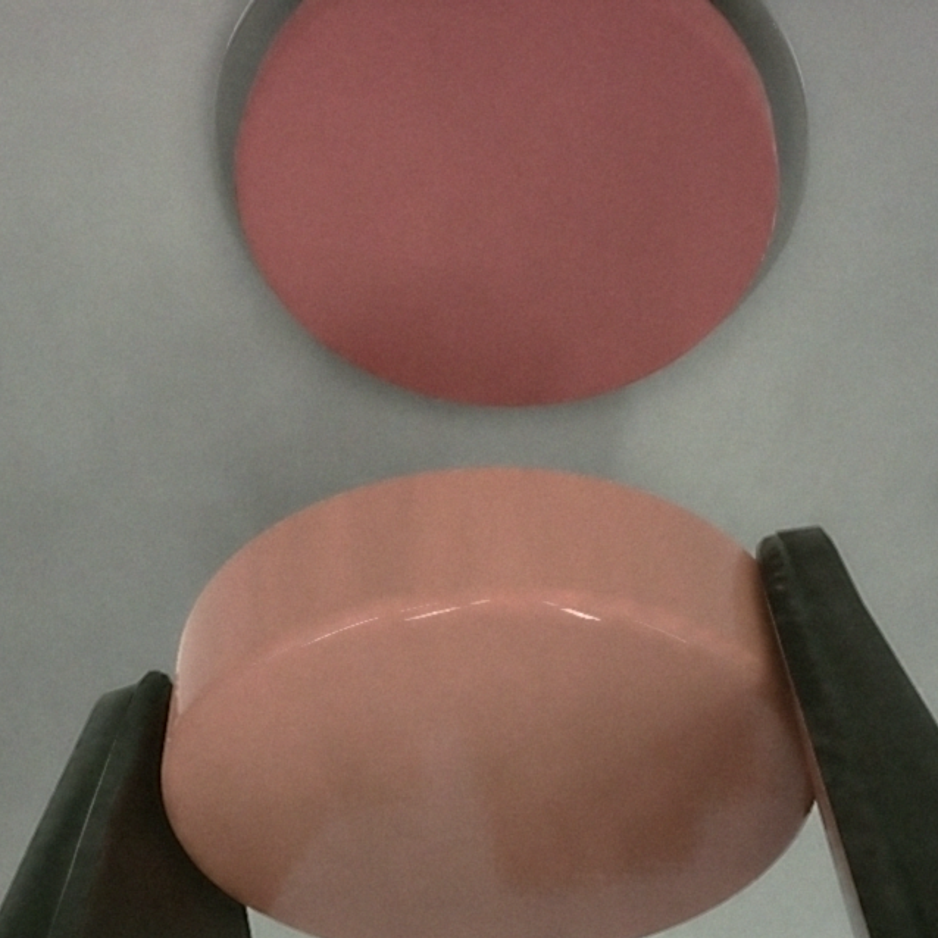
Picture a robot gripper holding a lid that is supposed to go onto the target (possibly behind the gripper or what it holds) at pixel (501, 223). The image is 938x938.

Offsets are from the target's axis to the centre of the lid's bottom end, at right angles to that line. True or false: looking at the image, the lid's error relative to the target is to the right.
True

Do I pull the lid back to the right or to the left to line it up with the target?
left

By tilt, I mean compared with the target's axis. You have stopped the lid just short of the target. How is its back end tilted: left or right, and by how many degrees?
Right, 5°

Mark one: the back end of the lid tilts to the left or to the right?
right

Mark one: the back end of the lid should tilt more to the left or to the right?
left

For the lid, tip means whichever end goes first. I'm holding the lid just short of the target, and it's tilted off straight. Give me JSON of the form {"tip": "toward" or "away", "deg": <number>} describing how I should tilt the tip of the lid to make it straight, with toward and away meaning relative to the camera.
{"tip": "toward", "deg": 7}

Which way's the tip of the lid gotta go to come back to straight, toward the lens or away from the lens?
Toward

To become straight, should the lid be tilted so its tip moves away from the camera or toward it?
It should be tilted so its tip moves toward the camera.

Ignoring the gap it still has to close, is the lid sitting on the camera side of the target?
No

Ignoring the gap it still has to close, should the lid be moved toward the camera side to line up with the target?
Yes

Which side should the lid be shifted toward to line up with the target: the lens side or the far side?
the lens side
